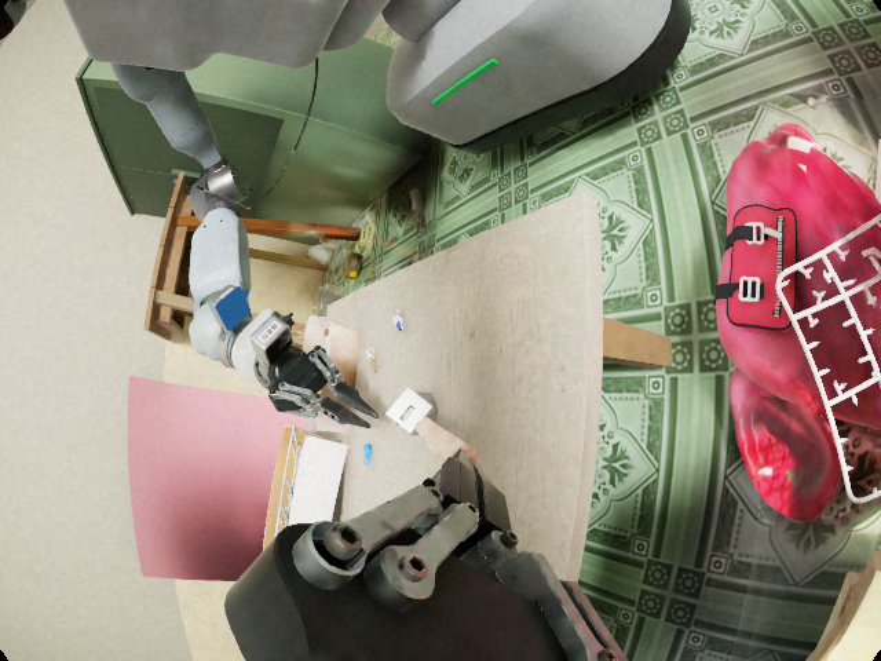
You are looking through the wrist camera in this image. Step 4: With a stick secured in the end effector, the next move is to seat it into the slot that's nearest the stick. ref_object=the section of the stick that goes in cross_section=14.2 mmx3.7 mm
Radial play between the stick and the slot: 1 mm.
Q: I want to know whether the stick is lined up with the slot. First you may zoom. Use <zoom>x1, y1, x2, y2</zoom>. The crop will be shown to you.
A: <zoom>350, 360, 490, 500</zoom>
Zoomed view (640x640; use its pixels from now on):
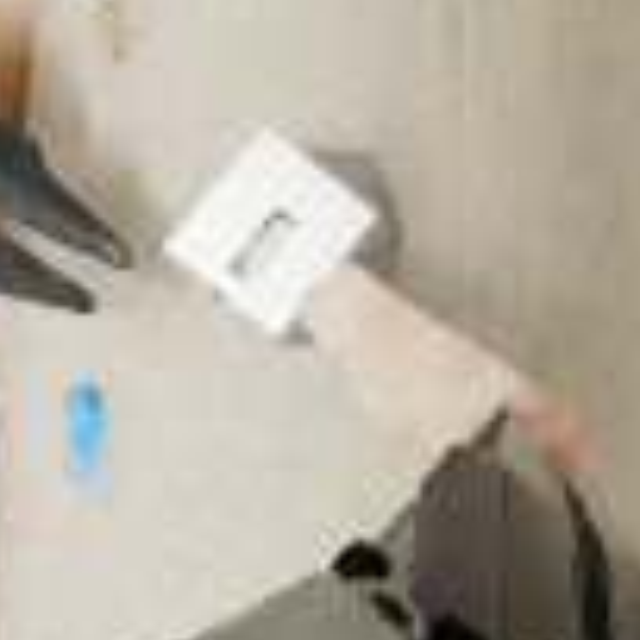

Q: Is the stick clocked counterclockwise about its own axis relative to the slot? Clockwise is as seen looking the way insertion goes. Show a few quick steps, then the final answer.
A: Across its leading end, its midline runs from x=306, y=303 to x=344, y=274
Matched to the slot, that would run from x=309, y=307 to x=340, y=270
So it's rolled about 13° clockwise
Final answer: No

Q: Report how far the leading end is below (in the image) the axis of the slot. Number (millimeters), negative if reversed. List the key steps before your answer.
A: Leading end at x=325, y=288, slot at x=262, y=245
Gap along the axis ≈ 2.3 mm
Pushed straight in, it lands at x=325, y=290
Its miss has a component of 43.0 px down in the image
Scale that way ≈ 5.02 px/mm
Offset = 43.0 / 5.02 = 8.6 mm
Final answer: 8.6

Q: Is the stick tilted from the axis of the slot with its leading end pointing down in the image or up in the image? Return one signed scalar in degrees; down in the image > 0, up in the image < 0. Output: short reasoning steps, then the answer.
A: Leading end at x=325, y=288
50 mm back along its center line: x=356, y=317
If it were straight, that would be at x=327, y=256
The difference has a component of 59.9 px down in the image
At about 5.94 px/mm, that's 59.9 / 5.94 = 10.1 mm
Its rear end leans asin(10.1 / 50) = 12° that way, so its leading end points up in the image
Final answer: -12

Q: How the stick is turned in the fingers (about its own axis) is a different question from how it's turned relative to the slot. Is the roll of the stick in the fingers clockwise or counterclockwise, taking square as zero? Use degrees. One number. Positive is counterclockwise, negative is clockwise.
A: -14

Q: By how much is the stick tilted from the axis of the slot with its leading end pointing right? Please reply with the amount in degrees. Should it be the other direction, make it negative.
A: -6

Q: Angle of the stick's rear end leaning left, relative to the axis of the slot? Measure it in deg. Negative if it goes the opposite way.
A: -6
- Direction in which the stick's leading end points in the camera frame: [-0.15, 0.15, 0.98]
